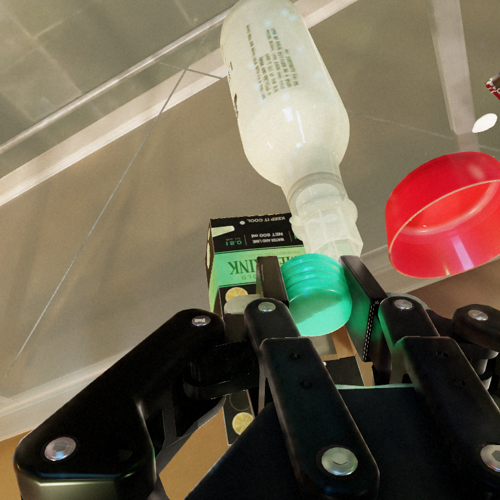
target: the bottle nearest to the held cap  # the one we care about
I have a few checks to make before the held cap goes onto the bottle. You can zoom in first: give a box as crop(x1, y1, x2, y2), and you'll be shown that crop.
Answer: crop(200, 210, 370, 380)
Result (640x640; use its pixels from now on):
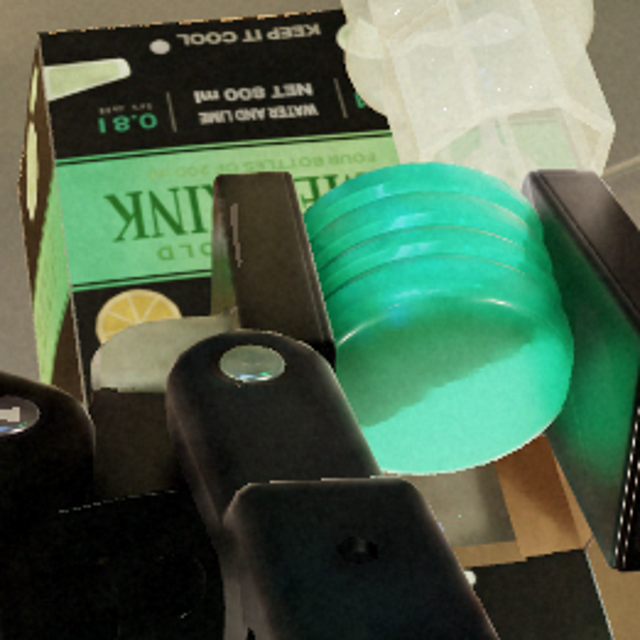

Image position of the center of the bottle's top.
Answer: [512, 165]

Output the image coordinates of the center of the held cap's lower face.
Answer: [410, 254]

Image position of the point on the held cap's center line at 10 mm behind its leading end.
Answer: [425, 331]

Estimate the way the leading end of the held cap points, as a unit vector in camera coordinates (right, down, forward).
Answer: [-0.04, -0.67, 0.75]

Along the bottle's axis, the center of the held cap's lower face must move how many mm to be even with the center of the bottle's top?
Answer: 4.3 mm

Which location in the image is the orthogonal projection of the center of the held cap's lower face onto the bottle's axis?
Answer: [524, 201]

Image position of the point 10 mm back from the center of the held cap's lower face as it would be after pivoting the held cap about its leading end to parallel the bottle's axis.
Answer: [435, 342]

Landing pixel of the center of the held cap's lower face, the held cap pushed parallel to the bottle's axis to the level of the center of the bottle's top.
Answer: [400, 218]

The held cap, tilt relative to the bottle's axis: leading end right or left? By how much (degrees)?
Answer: 3 degrees right

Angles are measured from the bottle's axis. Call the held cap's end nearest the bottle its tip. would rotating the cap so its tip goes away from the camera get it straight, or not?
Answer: no

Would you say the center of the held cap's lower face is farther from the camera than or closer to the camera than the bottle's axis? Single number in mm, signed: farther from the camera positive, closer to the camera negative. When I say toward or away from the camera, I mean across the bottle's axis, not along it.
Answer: 3.3

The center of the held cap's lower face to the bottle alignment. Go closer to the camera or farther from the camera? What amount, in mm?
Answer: 3.3 mm closer
